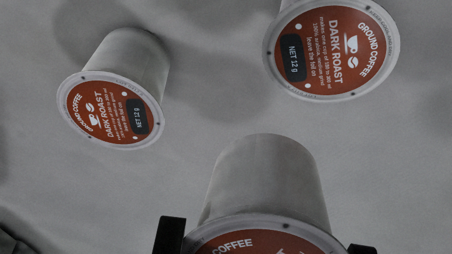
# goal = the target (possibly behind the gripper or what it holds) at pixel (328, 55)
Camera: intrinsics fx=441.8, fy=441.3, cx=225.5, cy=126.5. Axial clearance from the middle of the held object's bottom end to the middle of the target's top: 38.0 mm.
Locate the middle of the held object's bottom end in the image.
(265, 173)
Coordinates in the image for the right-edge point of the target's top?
(390, 55)
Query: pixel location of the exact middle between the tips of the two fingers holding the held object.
(262, 243)
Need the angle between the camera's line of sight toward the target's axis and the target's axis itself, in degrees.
36°
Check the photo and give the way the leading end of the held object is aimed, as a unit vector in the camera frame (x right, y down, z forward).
[0.10, -0.57, 0.81]
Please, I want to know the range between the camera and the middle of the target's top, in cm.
17.1 cm
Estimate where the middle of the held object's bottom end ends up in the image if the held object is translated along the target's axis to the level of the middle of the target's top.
(271, 102)
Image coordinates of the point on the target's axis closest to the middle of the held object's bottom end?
(333, 128)
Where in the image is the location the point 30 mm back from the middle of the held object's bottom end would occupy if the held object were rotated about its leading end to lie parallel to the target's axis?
(259, 248)
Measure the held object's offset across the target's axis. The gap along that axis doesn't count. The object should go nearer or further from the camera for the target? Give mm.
Nearer, 23.8 mm.
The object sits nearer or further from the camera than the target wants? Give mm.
Further, 23.8 mm.
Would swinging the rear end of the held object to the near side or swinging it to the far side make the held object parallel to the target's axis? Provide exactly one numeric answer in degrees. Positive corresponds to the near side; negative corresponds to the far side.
-11
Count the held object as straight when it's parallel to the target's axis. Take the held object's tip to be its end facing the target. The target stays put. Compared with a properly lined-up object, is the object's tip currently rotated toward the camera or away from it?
The tip is rotated 11° away from the camera.
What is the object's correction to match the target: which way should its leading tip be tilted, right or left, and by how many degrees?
Right, 3 degrees
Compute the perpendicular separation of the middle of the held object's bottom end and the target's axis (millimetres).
32.5 mm
